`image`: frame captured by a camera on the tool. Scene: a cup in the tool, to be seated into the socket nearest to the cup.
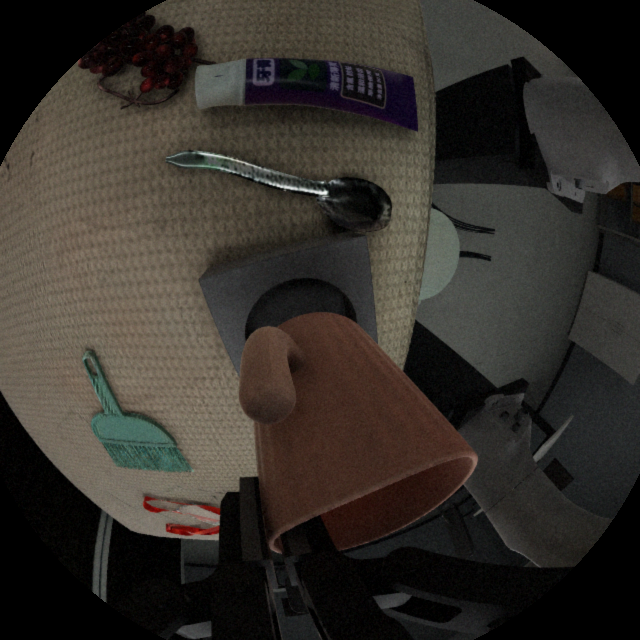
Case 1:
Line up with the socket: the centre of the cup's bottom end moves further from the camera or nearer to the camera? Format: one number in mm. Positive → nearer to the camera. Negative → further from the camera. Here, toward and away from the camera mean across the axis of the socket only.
10.6

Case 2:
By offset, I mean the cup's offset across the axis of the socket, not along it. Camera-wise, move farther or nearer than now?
Nearer

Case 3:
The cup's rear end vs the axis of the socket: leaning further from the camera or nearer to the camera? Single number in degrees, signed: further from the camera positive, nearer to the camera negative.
1

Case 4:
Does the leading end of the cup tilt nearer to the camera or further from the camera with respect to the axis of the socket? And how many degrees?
1° nearer

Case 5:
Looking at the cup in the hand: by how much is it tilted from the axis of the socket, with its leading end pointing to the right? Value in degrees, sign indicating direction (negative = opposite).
-1
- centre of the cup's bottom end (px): (314, 367)
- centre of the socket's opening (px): (303, 334)
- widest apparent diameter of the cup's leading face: 120 px
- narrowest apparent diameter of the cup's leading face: 95 px
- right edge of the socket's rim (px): (356, 314)
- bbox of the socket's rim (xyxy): [244, 278, 357, 379]
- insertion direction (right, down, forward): [-0.24, -0.42, 0.88]
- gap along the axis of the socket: 23.8 mm
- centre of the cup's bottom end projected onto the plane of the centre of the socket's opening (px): (306, 347)
